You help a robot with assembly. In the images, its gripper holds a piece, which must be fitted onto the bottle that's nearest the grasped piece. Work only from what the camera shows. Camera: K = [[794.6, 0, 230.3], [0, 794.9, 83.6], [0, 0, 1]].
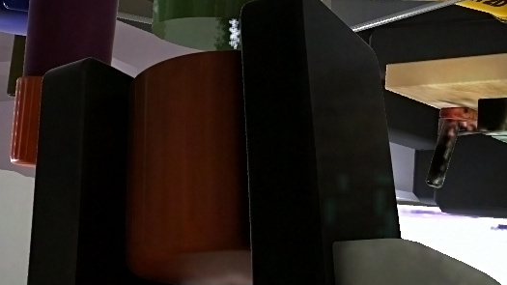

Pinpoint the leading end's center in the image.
(226, 91)
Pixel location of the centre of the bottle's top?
(234, 38)
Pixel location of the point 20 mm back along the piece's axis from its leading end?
(230, 254)
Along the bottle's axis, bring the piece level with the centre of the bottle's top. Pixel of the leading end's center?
(230, 41)
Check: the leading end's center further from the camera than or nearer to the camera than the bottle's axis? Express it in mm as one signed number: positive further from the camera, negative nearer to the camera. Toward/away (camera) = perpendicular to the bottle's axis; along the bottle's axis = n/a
+2
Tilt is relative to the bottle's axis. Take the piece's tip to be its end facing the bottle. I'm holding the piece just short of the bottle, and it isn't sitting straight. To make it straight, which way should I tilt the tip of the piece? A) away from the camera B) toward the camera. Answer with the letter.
B
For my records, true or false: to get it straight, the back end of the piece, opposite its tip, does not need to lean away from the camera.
False
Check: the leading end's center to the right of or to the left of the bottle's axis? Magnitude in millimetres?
Left, 1 mm
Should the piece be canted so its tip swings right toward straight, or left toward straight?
Right
